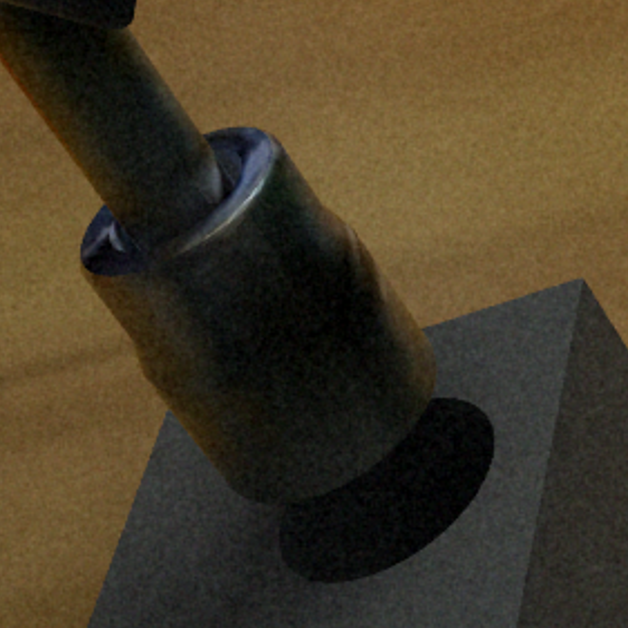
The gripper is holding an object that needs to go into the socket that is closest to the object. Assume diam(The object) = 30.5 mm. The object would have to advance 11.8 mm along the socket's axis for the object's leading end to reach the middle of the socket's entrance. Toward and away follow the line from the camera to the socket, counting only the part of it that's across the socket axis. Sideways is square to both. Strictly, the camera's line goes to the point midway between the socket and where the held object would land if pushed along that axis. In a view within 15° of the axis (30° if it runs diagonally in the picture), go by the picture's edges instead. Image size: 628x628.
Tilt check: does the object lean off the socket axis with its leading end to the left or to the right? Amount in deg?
1° left
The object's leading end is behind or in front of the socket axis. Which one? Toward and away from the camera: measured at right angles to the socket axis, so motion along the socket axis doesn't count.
Behind
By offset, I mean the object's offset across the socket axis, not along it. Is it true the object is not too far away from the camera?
No
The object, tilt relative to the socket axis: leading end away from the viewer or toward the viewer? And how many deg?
1° toward
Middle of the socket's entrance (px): (385, 487)
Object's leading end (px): (332, 417)
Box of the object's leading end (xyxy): [227, 332, 440, 507]
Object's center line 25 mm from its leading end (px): (225, 269)
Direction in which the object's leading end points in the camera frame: [0.46, 0.69, 0.56]
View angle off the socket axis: 57°
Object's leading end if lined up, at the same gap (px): (337, 423)
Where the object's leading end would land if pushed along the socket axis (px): (380, 481)
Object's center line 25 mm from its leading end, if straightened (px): (223, 272)
